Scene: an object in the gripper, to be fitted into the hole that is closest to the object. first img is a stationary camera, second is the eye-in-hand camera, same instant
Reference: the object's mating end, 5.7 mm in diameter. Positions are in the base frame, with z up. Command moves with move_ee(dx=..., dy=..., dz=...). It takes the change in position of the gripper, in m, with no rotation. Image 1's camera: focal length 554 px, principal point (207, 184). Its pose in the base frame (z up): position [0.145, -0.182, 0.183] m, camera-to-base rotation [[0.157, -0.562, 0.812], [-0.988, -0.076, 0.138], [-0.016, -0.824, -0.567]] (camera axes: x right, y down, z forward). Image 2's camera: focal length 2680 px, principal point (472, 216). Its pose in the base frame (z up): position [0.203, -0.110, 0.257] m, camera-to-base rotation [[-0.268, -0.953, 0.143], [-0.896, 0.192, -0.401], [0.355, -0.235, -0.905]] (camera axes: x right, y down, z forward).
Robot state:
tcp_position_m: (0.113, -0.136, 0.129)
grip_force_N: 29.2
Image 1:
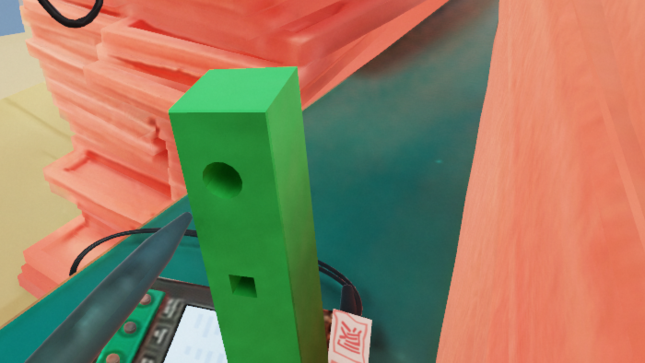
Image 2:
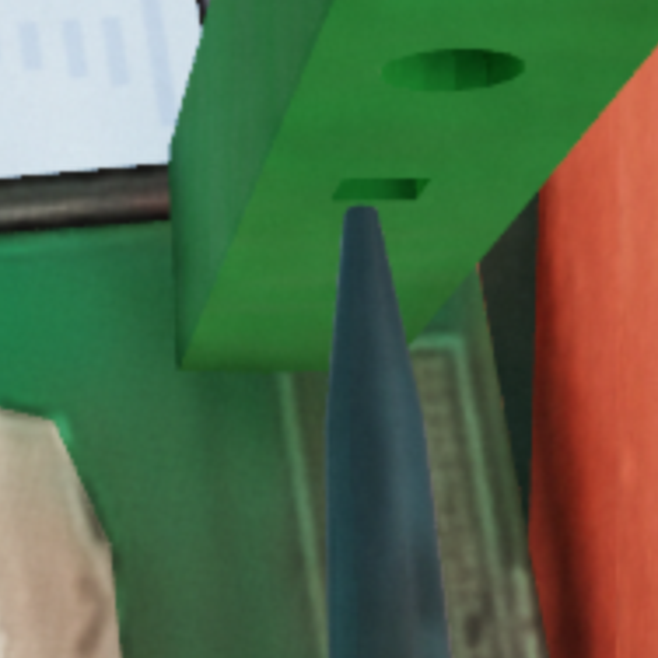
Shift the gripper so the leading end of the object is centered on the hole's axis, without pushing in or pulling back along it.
move_ee(dx=-0.001, dy=-0.004, dz=0.005)
